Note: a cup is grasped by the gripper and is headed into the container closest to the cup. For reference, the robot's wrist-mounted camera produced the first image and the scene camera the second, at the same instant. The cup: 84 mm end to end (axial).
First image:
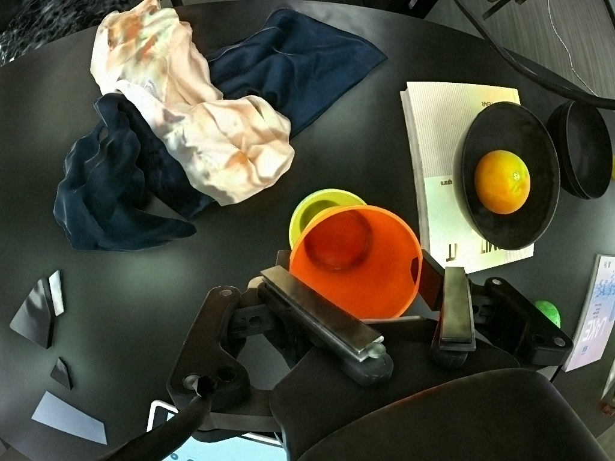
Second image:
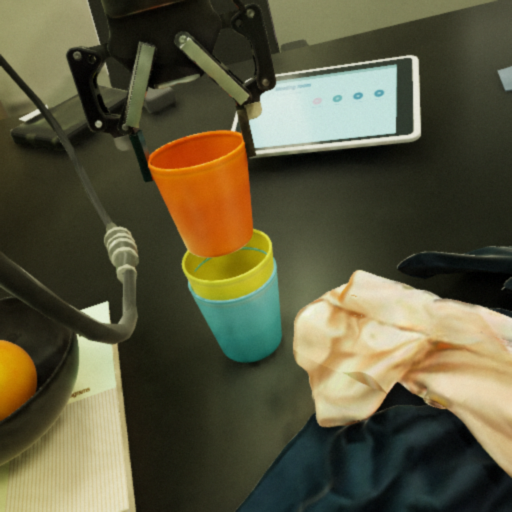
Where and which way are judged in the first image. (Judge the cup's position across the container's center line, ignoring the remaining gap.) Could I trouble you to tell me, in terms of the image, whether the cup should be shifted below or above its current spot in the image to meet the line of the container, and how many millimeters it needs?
Above, 2.9 mm

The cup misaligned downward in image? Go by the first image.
Yes

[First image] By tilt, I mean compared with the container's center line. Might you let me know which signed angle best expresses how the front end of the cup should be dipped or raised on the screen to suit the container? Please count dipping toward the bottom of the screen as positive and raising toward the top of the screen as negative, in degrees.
+5°

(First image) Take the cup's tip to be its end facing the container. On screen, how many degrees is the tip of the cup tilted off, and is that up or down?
5°, up

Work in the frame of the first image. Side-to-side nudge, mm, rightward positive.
-2.1 mm

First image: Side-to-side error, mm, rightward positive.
2.1 mm
